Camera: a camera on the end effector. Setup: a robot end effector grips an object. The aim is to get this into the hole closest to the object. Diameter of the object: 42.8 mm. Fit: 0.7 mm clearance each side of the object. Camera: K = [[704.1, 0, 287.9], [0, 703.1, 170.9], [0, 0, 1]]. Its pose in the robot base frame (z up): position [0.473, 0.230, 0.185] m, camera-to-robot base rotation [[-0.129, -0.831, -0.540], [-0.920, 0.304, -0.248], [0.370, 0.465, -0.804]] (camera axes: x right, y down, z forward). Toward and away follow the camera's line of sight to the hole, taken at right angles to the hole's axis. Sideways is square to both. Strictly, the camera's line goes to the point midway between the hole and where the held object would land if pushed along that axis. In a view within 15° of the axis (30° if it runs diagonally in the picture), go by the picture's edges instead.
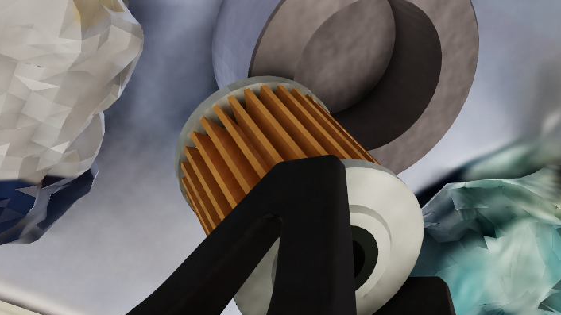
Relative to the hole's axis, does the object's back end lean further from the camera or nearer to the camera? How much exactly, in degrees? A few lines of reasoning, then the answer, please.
If it were straight, the object would be seen about 34° from end-on
It's seen about 34° from end-on
Its back end leans 34 - 34 = 0°
Answer: 0 deg
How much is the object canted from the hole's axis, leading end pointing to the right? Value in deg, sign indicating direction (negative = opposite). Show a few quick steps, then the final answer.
Leading end at [255, 153]
10 mm back along its center line: [269, 171]
If it were straight, that would be at [269, 171]
The difference has a component of 0.5 px to the left
At about 4.02 px/mm, that's 0.5 / 4.02 = 0.1 mm
Its back end leans asin(0.1 / 10) = 1° that way, so its leading end points to the right
Answer: 1
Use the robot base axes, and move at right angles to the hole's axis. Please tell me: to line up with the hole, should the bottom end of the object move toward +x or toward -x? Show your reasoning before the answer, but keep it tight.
Move to the right ≈ 35.0 mm, along [0.54, -0.84, 0.00]
Move further from the camera ≈ 10.4 mm, along [-0.84, -0.54, 0.00]
x: 35.0 × 0.54 + 10.4 × -0.84 = 10.2 mm
Answer: +x
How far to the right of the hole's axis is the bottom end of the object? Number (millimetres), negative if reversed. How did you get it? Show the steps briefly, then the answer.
Leading end at [255, 153], hole at [369, 78]
Gap along the axis ≈ 2.4 mm
Pushed straight in, it lands at [252, 149]
Its miss has a component of 133.0 px to the left
Scale that way ≈ 3.8 px/mm
Offset = 133.0 / 3.8 = 35.0 mm
Answer: -35.0
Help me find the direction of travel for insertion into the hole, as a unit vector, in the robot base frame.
[0.00, 0.00, -1.00]
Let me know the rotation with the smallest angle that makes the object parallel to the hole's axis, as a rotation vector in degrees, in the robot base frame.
[0, 1, 0]
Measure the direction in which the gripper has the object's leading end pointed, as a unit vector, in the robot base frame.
[0.01, -0.01, -1.00]
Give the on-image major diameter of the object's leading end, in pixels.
166
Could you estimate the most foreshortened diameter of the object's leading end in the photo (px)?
137
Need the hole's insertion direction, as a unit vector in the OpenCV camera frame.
[-0.37, -0.47, 0.80]
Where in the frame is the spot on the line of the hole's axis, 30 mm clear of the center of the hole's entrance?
[429, 124]
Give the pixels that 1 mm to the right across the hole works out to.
3.8
